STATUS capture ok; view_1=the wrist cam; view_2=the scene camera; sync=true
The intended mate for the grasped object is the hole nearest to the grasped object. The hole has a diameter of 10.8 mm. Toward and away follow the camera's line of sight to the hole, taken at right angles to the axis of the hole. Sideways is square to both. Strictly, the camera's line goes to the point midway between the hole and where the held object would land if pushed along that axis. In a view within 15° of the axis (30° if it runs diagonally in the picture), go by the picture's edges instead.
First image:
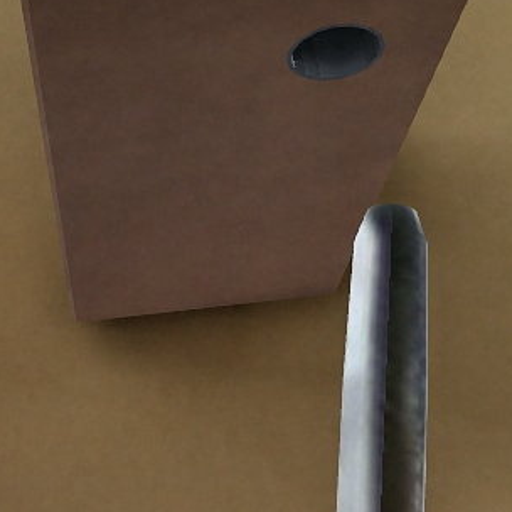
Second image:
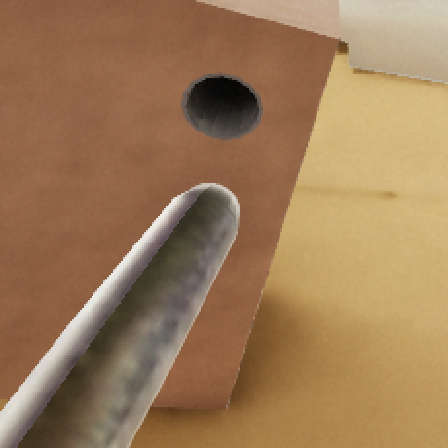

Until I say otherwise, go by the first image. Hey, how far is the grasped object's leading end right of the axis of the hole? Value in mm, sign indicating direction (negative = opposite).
2.6

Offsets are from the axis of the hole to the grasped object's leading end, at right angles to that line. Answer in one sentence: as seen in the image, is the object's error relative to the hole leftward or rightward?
Its error is rightward.

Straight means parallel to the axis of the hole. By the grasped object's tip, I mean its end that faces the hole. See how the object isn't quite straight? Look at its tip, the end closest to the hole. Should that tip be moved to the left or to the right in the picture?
Left
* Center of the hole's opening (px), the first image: (336, 53)
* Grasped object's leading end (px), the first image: (392, 210)
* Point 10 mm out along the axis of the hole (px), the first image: (351, 127)
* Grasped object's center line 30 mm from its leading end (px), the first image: (382, 467)
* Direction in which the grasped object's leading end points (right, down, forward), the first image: [0.03, -0.96, 0.29]
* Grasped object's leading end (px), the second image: (216, 199)
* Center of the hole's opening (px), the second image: (222, 107)
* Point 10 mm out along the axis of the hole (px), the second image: (210, 145)
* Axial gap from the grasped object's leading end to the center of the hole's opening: 21.2 mm
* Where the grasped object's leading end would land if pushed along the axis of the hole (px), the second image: (240, 109)
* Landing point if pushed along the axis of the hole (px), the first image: (357, 50)

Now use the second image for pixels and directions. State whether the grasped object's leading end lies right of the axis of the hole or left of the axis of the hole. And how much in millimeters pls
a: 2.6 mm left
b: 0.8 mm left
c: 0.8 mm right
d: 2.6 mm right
d

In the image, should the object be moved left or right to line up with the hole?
Left
